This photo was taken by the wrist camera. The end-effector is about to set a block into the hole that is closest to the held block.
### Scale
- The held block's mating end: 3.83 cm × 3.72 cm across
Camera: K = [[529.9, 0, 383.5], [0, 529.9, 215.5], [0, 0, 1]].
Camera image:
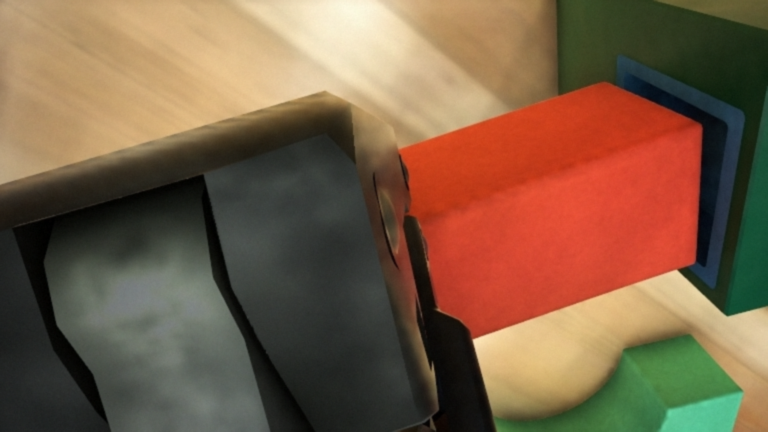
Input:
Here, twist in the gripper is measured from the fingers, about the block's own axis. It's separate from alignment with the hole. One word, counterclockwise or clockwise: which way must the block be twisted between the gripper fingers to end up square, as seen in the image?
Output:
clockwise

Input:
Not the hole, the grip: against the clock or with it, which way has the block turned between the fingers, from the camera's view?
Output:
against

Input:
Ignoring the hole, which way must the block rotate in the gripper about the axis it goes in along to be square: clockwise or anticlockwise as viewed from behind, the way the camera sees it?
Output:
clockwise

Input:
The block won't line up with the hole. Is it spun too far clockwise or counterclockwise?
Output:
It's spun 2° too far counterclockwise.

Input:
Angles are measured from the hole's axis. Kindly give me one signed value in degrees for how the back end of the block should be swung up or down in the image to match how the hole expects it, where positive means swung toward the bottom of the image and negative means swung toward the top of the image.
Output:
-4°
